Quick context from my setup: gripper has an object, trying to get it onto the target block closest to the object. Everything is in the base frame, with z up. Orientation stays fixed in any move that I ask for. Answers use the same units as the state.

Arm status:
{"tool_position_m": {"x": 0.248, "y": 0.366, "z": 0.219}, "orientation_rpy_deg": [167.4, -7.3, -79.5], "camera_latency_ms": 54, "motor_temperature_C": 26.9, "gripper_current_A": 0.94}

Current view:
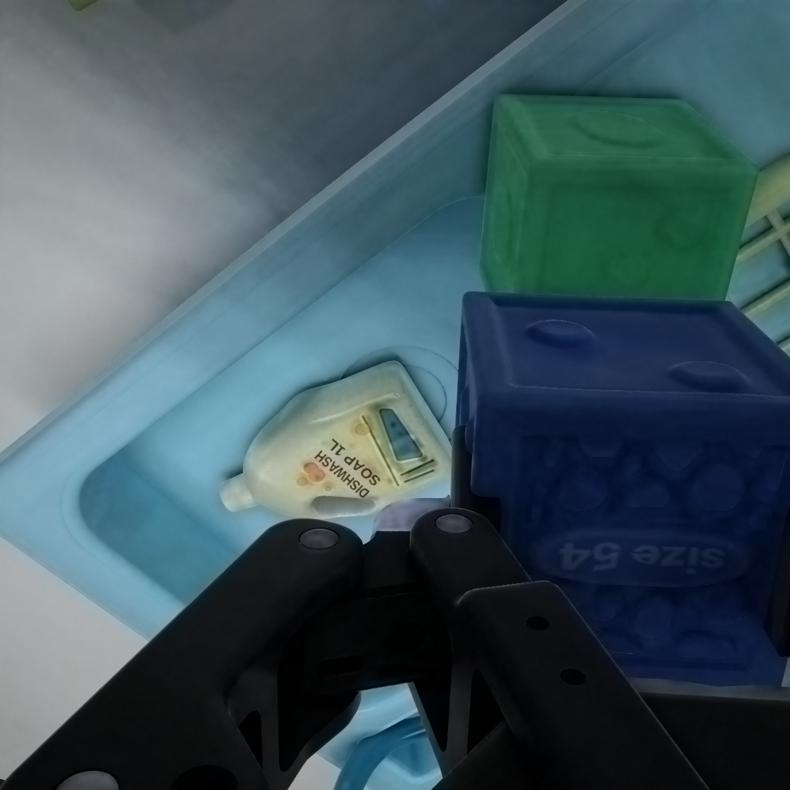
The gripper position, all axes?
{"x": 0.248, "y": 0.366, "z": 0.219}
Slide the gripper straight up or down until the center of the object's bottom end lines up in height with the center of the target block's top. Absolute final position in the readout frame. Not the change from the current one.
{"x": 0.248, "y": 0.366, "z": 0.175}
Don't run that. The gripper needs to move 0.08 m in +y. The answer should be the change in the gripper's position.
{"x": 0.000, "y": 0.080, "z": 0.000}
